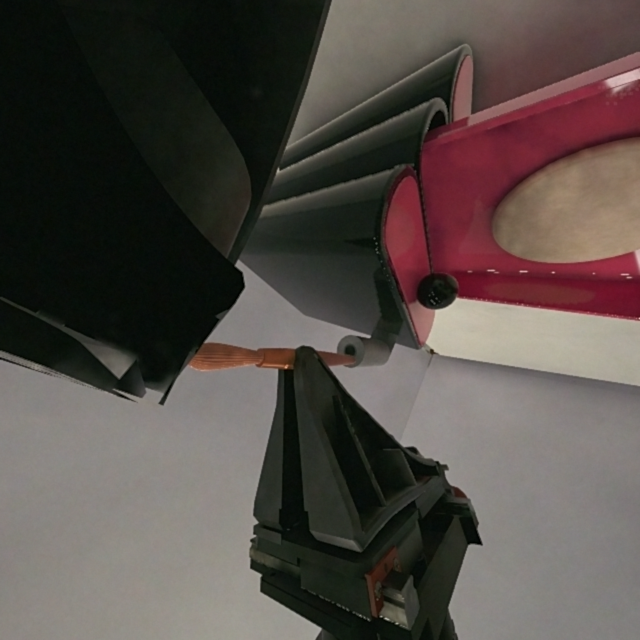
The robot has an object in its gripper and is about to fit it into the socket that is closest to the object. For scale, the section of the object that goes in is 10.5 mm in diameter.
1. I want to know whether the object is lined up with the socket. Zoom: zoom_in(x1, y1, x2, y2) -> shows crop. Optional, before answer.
zoom_in(310, 300, 410, 400)
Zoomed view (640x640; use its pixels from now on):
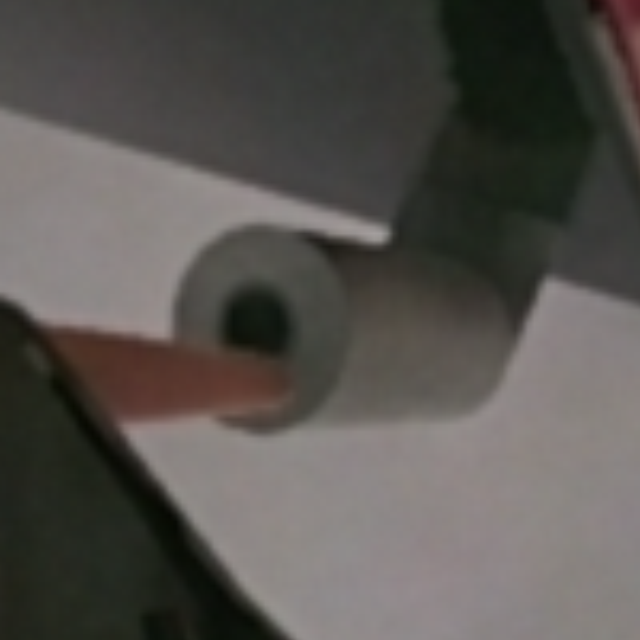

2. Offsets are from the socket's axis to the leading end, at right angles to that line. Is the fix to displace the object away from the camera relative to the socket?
Yes

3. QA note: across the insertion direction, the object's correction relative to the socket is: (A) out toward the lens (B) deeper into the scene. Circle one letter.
B

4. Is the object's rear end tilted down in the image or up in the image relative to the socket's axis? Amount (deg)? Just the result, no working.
Up, 1°
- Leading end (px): [277, 383]
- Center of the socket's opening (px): [255, 327]
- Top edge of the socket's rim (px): [255, 286]
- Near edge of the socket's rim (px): [292, 328]
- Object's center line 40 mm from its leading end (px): [92, 379]
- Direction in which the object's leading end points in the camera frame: [0.64, 0.17, 0.75]
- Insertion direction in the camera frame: [0.64, 0.15, 0.76]
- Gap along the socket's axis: 1 mm
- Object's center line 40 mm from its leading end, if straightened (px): [93, 384]
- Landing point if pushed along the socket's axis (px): [281, 383]
